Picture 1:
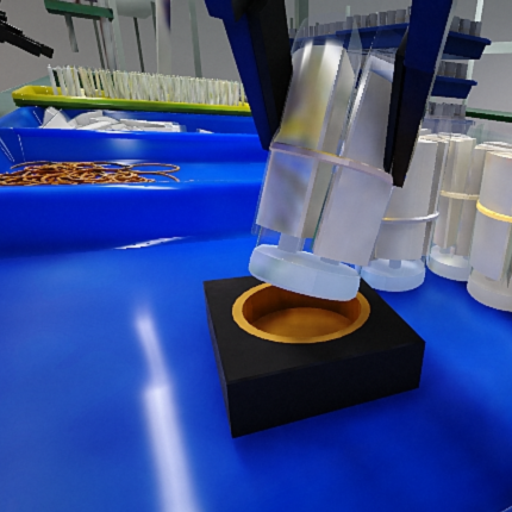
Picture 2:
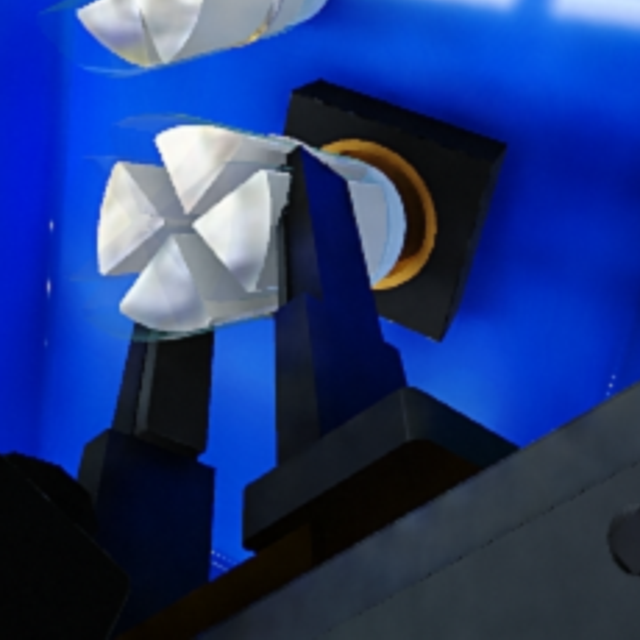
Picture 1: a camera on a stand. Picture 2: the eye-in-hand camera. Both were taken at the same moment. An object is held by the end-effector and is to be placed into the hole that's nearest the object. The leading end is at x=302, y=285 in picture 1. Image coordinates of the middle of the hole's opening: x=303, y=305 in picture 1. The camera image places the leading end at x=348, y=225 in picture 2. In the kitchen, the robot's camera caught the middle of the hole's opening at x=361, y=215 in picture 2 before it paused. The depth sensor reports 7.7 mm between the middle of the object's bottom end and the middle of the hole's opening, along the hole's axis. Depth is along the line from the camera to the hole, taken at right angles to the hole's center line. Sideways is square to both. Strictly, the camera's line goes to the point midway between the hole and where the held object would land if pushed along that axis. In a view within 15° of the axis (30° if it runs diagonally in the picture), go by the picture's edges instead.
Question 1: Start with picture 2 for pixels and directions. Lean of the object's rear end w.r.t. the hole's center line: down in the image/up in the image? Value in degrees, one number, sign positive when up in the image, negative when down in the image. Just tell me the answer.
20
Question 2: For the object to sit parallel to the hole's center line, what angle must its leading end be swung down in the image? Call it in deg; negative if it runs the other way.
-20
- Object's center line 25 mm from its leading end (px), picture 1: x=322, y=213
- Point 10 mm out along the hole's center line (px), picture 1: x=303, y=279
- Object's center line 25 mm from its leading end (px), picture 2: x=299, y=225
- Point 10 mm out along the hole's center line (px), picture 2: x=346, y=228
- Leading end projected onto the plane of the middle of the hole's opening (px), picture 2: x=359, y=215
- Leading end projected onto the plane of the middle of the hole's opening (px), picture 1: x=302, y=305
